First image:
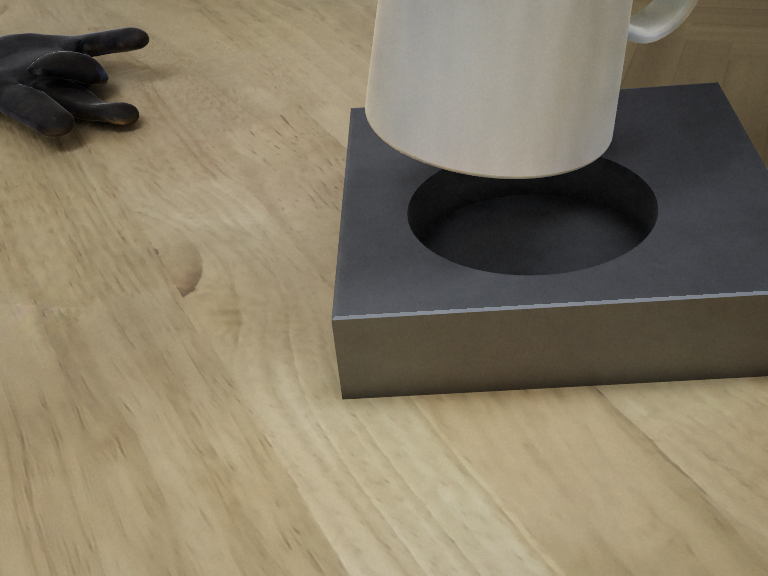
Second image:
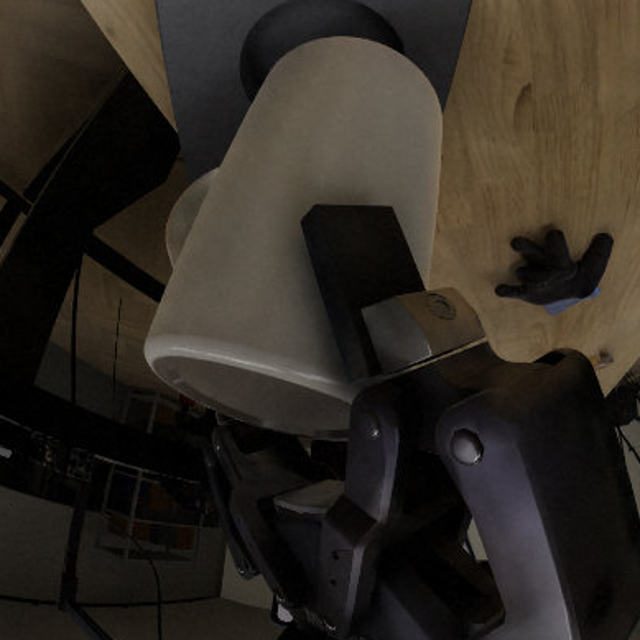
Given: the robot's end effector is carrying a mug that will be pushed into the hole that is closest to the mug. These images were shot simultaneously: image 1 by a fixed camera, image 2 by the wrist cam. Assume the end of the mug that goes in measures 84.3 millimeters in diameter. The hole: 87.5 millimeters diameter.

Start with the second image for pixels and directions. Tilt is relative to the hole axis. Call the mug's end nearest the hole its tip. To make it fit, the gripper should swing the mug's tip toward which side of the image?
Left

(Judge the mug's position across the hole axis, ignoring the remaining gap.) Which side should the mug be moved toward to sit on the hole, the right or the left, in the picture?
left

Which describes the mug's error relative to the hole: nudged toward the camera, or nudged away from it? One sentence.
It's nudged away from the camera.

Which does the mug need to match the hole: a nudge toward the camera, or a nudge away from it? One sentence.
It needs a nudge toward the camera.

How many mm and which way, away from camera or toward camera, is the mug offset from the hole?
5.7 mm away from the camera.
